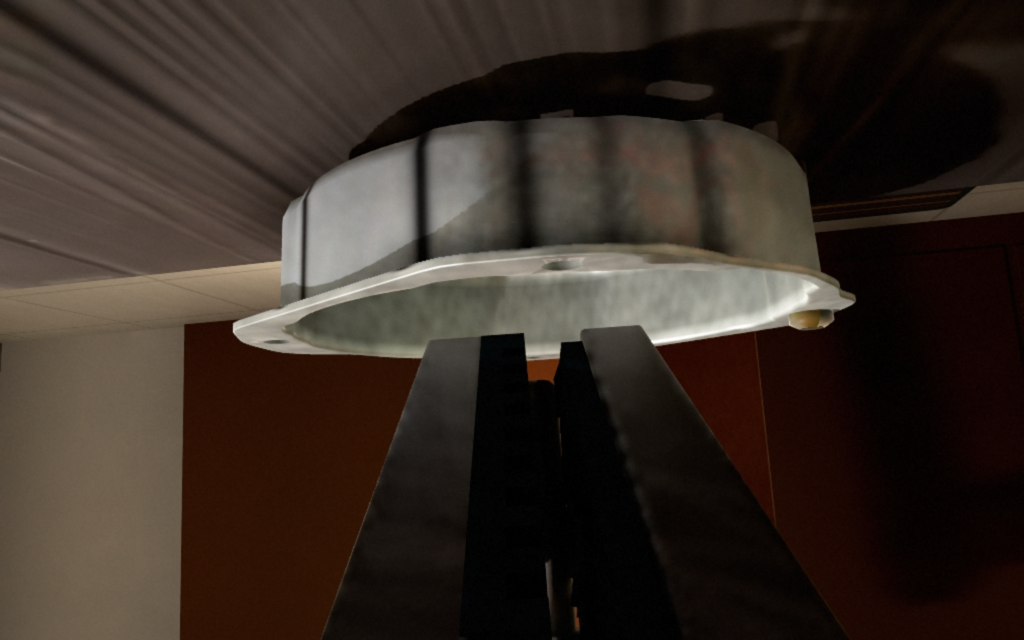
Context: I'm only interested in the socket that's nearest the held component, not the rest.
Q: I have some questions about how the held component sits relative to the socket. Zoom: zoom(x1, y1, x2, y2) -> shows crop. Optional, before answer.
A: zoom(230, 40, 830, 640)
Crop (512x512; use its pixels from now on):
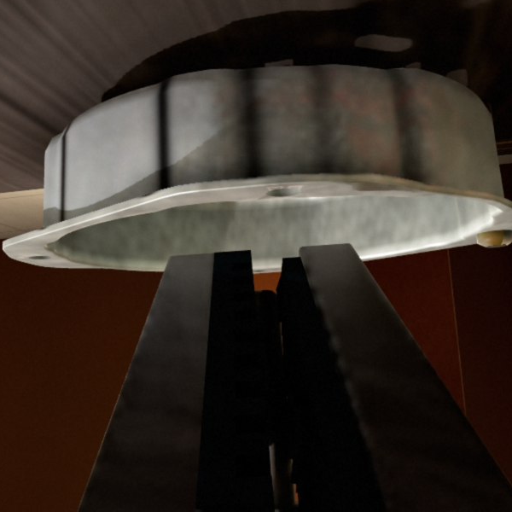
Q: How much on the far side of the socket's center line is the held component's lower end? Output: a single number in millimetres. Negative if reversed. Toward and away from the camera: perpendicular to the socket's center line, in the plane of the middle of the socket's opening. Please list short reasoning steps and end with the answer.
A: Leading end at (261, 292), socket at (283, 192)
Gap along the axis ≈ 13.2 mm
Pushed straight in, it lands at (255, 188)
Its miss has a component of 6.3 px closer to the camera
Scale that way ≈ 1.78 px/mm
Offset = 6.3 / 1.78 = 3.5 mm
So: -3.5
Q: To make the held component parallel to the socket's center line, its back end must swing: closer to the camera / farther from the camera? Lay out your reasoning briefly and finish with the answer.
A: Leading end at (261, 292)
20 mm back along its center line: (274, 461)
If it were straight, that would be at (271, 459)
The difference has a component of 2.7 px closer to the camera
At about 1.52 px/mm, that's 2.7 / 1.52 = 1.8 mm
Its back end leans asin(1.8 / 20) = 5° that way, so its leading end points farther from the camera
So: Farther
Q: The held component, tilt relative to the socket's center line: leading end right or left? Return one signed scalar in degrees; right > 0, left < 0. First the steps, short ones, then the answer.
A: Leading end at (261, 292)
20 mm back along its center line: (274, 461)
If it were straight, that would be at (271, 459)
The difference has a component of 2.9 px right
At about 8.5 px/mm, that's 2.9 / 8.5 = 0.3 mm
Its back end leans asin(0.3 / 20) = 1° that way, so its leading end points left
So: -1
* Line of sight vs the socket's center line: 77°
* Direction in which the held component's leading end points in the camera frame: [-0.07, -0.97, 0.25]
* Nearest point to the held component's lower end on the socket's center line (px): (290, 292)
